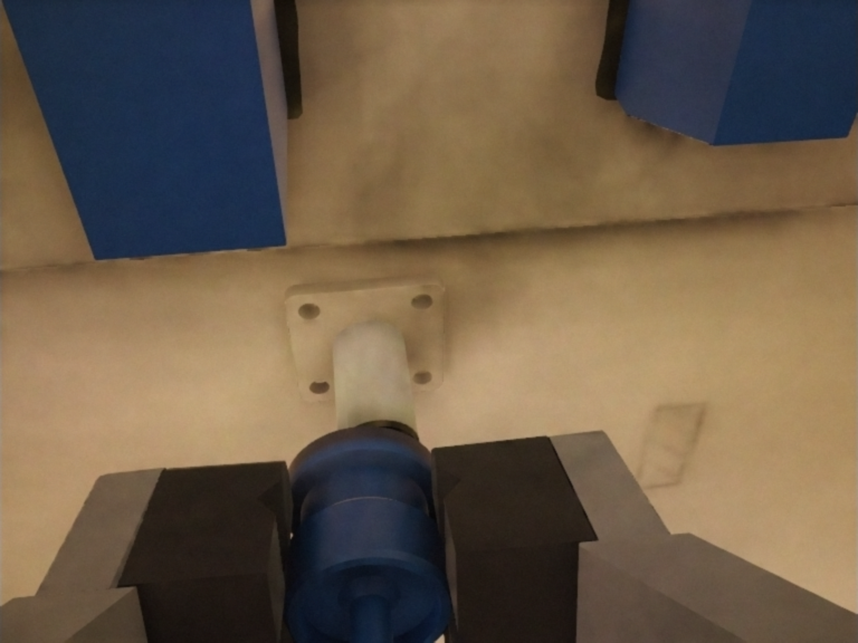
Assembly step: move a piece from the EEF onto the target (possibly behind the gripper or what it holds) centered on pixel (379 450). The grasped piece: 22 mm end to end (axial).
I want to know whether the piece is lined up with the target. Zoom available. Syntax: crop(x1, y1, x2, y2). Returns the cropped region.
crop(190, 230, 600, 640)
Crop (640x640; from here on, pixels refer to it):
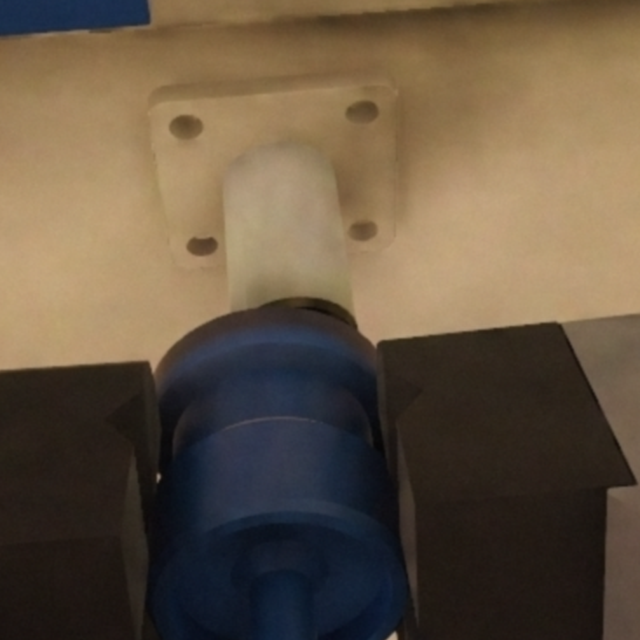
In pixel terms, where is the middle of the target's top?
[295, 345]
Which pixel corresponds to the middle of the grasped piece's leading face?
[270, 397]
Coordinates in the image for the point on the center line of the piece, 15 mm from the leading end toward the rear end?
[281, 604]
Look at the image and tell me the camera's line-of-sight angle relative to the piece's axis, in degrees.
42.2°
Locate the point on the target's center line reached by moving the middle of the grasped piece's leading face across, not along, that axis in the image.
[304, 431]
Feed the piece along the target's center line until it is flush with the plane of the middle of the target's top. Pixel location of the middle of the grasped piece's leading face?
[263, 309]
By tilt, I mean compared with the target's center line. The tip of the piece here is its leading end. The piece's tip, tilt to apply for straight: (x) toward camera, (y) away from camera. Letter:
x
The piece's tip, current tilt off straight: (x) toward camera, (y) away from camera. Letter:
y
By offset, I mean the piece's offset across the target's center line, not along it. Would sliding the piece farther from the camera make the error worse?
No
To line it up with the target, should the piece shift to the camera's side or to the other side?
the other side
